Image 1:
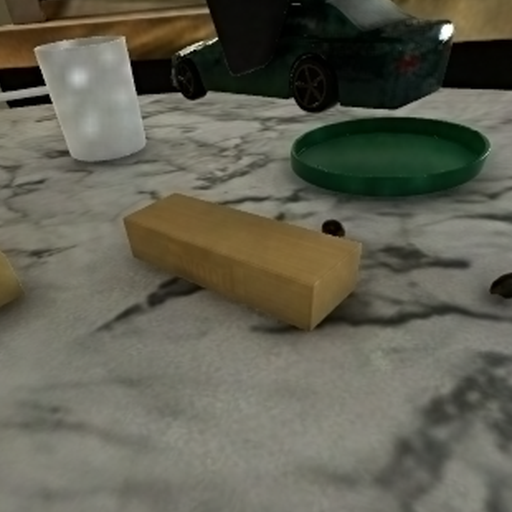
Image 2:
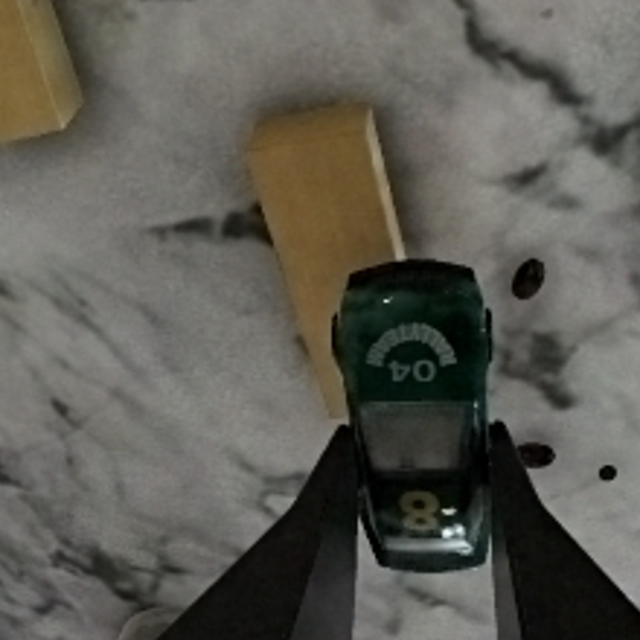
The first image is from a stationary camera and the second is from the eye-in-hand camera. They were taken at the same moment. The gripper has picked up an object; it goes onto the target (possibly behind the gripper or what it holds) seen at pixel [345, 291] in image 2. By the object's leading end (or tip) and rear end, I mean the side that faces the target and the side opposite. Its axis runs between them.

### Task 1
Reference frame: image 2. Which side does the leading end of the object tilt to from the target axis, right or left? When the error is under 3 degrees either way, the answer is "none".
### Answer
none
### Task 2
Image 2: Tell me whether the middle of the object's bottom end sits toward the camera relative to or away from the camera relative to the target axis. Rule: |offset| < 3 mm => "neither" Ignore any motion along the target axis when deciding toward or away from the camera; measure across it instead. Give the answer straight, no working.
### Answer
neither
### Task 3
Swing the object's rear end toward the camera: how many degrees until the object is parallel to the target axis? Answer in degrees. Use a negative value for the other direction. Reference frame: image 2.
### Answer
-0.4
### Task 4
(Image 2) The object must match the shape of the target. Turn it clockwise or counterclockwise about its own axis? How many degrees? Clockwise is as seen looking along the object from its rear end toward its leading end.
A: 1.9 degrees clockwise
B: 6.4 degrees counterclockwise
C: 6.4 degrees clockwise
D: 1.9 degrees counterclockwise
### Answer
B
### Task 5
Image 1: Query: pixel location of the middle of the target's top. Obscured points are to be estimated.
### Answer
(230, 229)
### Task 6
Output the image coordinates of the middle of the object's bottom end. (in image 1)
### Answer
(274, 95)
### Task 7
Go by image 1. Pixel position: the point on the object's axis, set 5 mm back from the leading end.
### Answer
(273, 70)
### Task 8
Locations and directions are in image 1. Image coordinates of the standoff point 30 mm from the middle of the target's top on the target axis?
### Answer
(220, 112)
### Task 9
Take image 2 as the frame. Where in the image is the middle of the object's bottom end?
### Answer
(420, 395)
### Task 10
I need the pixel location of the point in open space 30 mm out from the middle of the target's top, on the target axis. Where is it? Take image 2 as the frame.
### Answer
(335, 383)
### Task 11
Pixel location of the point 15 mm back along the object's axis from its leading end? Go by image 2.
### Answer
(418, 450)
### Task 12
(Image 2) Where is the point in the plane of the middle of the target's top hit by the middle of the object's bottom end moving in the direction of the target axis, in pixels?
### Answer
(420, 299)
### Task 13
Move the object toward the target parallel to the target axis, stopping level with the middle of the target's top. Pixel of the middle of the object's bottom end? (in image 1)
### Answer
(274, 213)
